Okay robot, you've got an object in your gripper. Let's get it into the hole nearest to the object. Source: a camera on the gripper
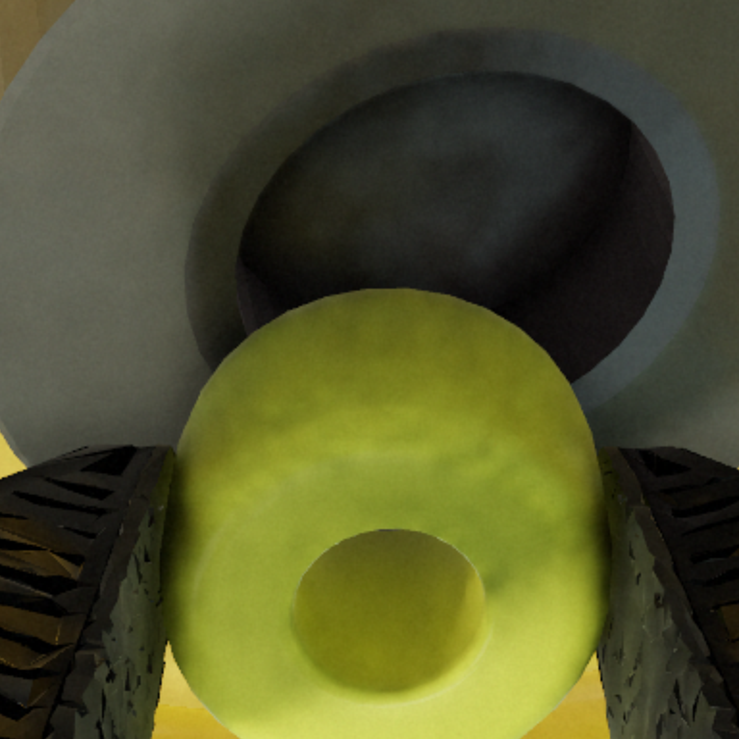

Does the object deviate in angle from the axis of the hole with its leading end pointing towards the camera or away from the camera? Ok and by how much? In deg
Away, 13.8°
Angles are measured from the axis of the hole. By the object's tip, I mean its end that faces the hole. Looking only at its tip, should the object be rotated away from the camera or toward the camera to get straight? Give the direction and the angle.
Toward the camera, 13.8°
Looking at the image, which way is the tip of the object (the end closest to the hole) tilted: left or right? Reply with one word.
right
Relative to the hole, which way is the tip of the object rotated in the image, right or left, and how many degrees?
Right, 6.6 degrees
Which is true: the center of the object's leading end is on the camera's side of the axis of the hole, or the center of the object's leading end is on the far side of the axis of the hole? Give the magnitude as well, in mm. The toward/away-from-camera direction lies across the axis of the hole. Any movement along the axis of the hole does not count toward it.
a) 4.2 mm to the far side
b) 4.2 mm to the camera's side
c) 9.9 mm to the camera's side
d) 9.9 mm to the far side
d
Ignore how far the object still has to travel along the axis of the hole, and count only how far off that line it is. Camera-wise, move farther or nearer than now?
Nearer
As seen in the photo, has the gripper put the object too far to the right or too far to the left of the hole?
It has put it too far to the left.
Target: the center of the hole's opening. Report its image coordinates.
(460, 258)
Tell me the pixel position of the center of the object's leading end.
(387, 454)
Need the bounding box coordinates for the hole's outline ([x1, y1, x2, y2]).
[236, 70, 674, 428]
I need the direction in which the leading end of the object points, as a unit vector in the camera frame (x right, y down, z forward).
[-0.14, -0.37, 0.92]
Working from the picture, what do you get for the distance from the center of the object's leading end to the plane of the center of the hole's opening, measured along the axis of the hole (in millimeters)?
5.6 mm
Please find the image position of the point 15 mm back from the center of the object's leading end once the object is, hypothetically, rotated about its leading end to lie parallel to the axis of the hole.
(430, 612)
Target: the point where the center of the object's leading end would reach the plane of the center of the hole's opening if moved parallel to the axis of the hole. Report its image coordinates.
(372, 400)
